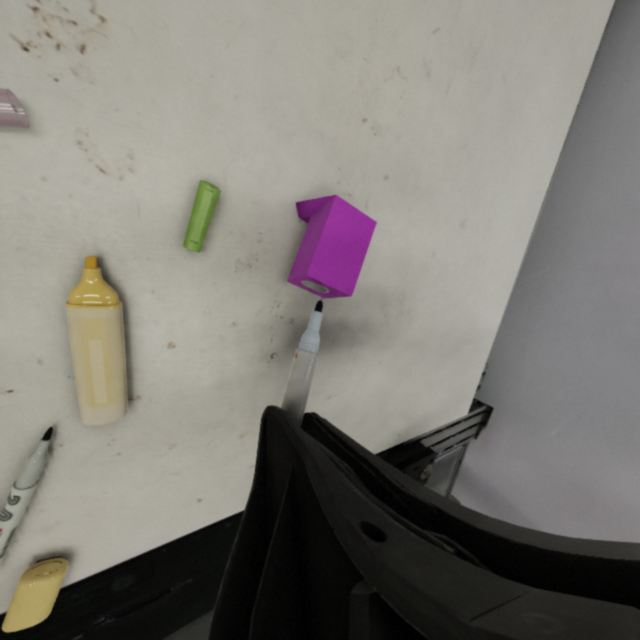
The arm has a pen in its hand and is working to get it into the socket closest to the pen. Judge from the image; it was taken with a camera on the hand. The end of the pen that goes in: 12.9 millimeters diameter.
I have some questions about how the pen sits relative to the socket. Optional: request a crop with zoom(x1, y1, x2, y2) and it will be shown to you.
zoom(290, 260, 420, 390)
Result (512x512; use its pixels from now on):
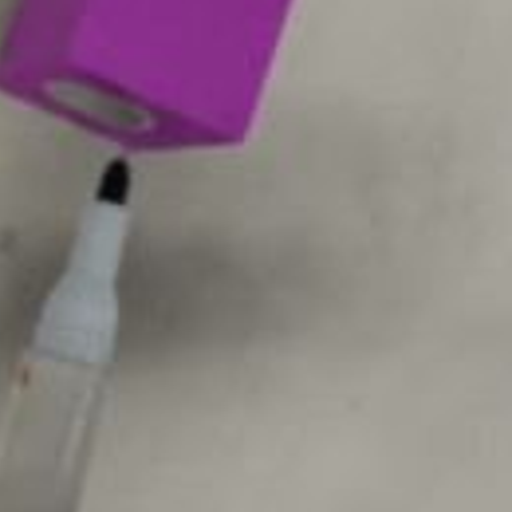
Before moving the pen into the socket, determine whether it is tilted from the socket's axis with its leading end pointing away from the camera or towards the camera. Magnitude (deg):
Away, 6°
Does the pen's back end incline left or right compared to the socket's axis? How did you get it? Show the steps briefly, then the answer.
Leading end at (121, 159)
30 mm back along its center line: (70, 354)
If it were straight, that would be at (54, 349)
The difference has a component of 16.7 px right
At about 6.89 px/mm, that's 16.7 / 6.89 = 2.4 mm
Its back end leans asin(2.4 / 30) = 5° that way, so its leading end points left
Final answer: Right
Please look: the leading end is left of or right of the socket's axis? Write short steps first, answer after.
Leading end at (121, 159), socket at (99, 106)
Gap along the axis ≈ 8.6 mm
Pushed straight in, it lands at (139, 106)
Its miss has a component of 38.4 px right
Scale that way ≈ 6.44 px/mm
Offset = 38.4 / 6.44 = 6.0 mm
Final answer: Right
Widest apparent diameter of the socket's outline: 100 px
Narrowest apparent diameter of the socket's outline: 23 px
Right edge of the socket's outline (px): (146, 123)
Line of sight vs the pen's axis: 73°
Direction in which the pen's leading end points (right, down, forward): [0.24, -0.95, 0.21]
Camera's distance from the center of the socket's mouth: 15.6 cm
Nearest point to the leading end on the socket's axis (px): (81, 156)
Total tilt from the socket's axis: 8°
